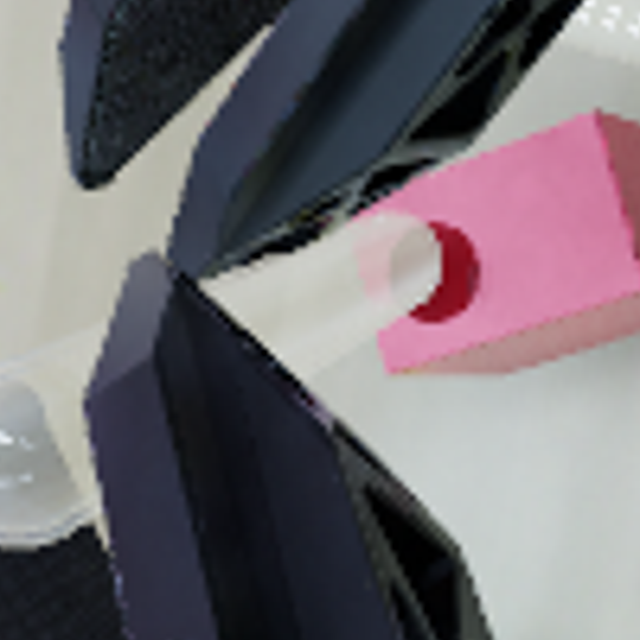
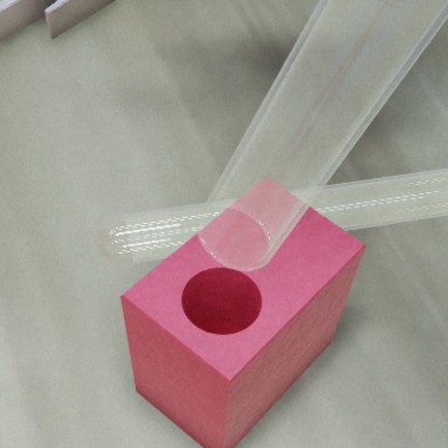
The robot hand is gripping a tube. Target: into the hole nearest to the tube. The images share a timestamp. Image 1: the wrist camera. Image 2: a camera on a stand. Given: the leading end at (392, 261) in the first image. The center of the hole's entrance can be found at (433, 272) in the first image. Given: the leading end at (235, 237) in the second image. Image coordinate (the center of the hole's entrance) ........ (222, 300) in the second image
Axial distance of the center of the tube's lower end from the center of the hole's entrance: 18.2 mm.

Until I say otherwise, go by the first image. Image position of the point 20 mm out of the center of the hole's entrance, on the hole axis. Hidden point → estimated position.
(372, 265)

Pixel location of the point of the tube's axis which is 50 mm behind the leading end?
(315, 301)

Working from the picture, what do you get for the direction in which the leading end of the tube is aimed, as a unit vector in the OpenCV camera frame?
[0.21, -0.14, 0.97]

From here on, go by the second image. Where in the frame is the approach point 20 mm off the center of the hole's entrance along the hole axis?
(226, 238)

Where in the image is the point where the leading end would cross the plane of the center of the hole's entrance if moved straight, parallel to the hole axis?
(230, 293)

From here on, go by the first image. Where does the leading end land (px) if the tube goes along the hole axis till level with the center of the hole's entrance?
(446, 268)

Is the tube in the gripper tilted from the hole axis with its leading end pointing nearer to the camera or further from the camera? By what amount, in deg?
further, 18°

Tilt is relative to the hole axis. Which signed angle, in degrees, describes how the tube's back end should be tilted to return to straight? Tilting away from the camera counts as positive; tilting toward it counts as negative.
+18°

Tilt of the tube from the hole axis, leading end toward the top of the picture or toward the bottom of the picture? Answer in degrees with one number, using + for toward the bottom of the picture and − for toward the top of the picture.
-7

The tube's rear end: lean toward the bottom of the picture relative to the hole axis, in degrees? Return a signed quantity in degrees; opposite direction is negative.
7

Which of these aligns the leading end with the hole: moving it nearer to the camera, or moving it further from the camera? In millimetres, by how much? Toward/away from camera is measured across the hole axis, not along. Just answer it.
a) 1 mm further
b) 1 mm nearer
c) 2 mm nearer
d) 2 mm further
d

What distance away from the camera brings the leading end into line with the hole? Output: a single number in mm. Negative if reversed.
2
